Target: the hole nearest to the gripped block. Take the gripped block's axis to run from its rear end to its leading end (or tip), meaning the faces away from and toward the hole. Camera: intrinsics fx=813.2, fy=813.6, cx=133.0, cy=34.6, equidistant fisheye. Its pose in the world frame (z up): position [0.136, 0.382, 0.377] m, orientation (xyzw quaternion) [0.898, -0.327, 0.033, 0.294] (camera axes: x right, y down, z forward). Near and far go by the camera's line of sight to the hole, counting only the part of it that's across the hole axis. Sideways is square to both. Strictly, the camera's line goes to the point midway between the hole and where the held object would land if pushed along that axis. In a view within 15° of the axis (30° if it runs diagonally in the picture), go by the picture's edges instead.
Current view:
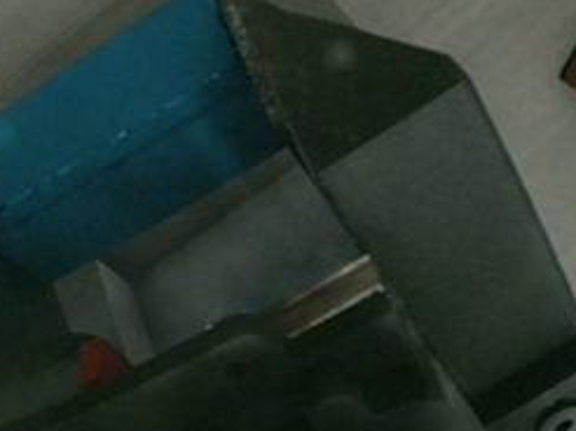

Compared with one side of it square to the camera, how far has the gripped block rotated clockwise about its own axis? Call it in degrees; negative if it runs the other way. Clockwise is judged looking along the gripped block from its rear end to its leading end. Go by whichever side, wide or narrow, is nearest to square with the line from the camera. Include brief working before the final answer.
Across its leading end, its midline runs from [38, 229] to [283, 80]
Square to the camera, that would run from [52, 264] to [257, 52]
So it's rolled about 21° clockwise
Final answer: 21
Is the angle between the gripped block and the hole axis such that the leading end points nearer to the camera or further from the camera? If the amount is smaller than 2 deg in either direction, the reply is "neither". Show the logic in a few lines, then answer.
If it were straight, the gripped block would be seen about 49° from end-on
It's seen about 46° from end-on
Its rear end leans 49 - 46 = 3° nearer to the camera, so its leading end points further from the camera
Final answer: Further
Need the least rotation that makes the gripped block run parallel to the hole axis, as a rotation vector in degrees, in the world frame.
[-3, 0, 1]
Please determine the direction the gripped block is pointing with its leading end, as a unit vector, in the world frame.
[-0.02, -1.00, -0.06]
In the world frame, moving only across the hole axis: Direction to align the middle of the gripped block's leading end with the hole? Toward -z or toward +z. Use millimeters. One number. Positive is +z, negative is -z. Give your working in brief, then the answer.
Move toward the bottom of the picture ≈ -0.2 mm, along [-0.96, 0.00, 0.27]
Move further from the camera ≈ -13.2 mm, along [-0.27, 0.00, -0.96]
z: -0.2 × 0.27 + -13.2 × -0.96 = 12.6 mm
Final answer: 12.6
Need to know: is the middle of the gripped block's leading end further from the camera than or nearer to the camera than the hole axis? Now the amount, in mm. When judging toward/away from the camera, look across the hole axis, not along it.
Further, 13.2 mm
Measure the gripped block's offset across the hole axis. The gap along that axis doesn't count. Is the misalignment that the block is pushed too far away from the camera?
Yes
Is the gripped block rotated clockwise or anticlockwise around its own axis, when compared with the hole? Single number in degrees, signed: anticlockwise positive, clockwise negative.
-6
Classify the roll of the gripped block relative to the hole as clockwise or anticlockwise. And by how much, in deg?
Clockwise, 6 deg
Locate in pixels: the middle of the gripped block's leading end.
[156, 159]
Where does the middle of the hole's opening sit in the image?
[233, 230]
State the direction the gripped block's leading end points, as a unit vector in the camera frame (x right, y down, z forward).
[0.54, 0.60, 0.60]
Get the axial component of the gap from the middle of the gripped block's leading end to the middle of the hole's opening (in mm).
19.0 mm
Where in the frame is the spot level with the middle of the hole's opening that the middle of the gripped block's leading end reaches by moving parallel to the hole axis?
[202, 202]
